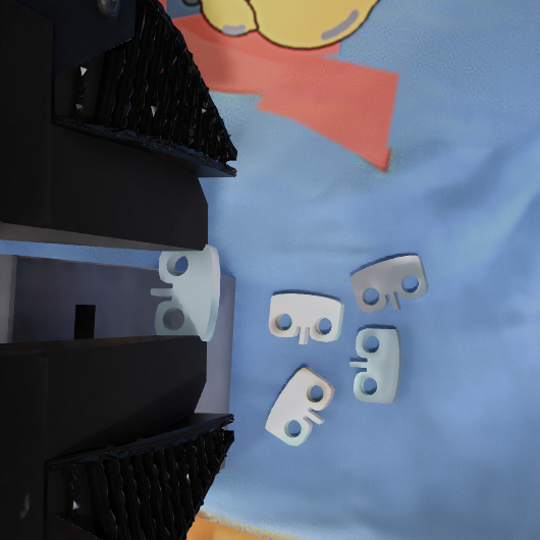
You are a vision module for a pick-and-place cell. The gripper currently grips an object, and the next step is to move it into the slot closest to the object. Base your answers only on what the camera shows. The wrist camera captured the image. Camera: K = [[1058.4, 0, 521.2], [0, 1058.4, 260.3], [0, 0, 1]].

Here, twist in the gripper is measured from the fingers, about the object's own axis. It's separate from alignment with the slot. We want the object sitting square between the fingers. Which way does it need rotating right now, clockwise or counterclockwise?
It needs rotating counterclockwise, by 6.7°.

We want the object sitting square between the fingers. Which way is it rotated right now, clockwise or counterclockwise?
Right now it's rotated clockwise, by 6.7°.

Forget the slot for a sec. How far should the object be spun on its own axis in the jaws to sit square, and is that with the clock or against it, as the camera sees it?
6.7 degrees against the clock

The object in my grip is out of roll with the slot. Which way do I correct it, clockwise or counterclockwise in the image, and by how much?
Counterclockwise, by 5.6°.

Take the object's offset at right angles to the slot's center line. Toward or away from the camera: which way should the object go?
Toward the camera

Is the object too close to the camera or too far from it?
Too far

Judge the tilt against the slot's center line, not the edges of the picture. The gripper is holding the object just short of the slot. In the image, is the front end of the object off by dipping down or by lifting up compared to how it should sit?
down

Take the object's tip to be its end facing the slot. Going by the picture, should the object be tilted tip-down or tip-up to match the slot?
tip-up

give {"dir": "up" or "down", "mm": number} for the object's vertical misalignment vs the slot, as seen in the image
{"dir": "up", "mm": 14}

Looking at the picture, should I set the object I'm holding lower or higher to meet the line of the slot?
lower
